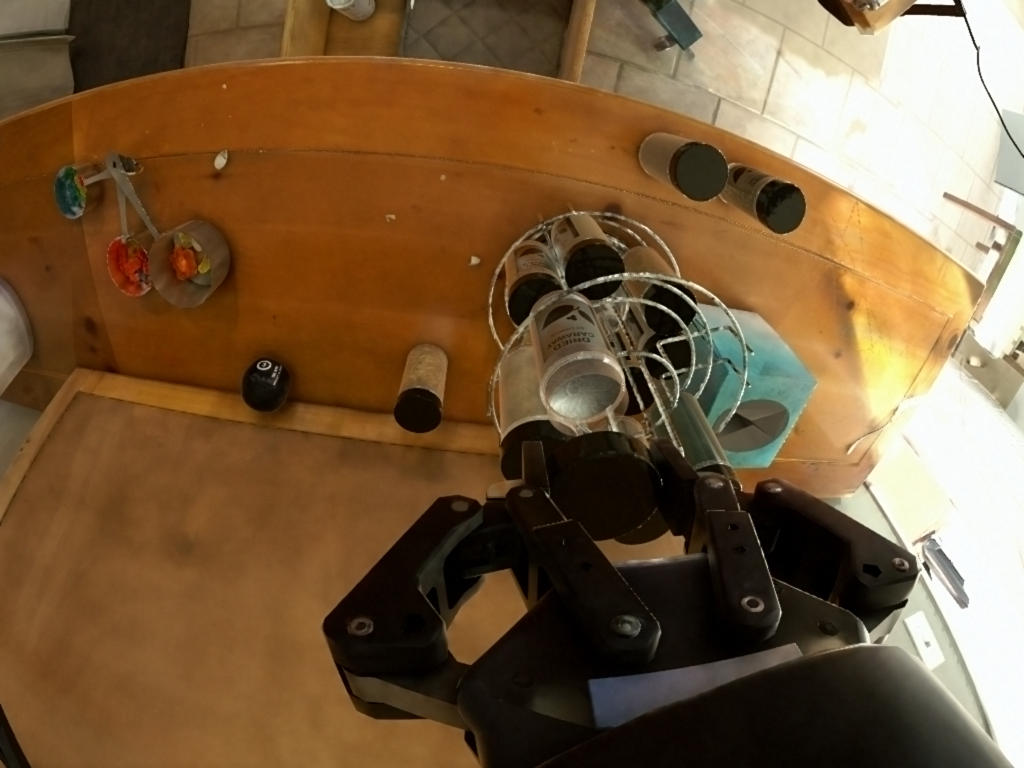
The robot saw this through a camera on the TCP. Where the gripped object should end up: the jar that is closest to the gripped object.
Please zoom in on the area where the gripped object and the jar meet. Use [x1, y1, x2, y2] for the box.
[430, 270, 740, 580]
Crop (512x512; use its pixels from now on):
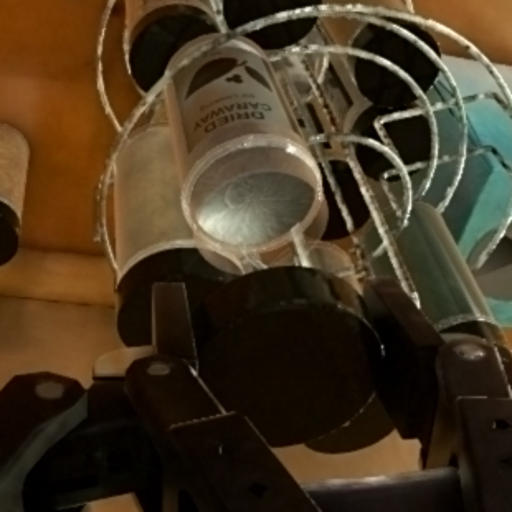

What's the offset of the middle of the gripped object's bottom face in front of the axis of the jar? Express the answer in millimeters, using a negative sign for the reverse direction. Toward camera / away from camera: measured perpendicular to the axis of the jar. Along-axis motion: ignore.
10.9

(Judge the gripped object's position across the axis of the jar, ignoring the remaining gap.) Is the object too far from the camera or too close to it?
Too close to the camera, by 10.9 mm.

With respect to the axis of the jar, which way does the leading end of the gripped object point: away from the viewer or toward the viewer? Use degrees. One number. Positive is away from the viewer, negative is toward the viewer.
8
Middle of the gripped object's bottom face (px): (277, 344)
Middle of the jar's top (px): (261, 225)
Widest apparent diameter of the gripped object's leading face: 194 px
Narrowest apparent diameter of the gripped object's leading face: 142 px
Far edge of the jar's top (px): (274, 273)
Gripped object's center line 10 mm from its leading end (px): (284, 374)
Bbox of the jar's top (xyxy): [193, 168, 328, 275]
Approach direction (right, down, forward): [-0.05, -0.59, 0.80]
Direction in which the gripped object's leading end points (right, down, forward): [-0.01, -0.48, 0.88]
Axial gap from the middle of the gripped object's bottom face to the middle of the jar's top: 53.3 mm
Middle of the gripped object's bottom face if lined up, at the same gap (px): (300, 368)
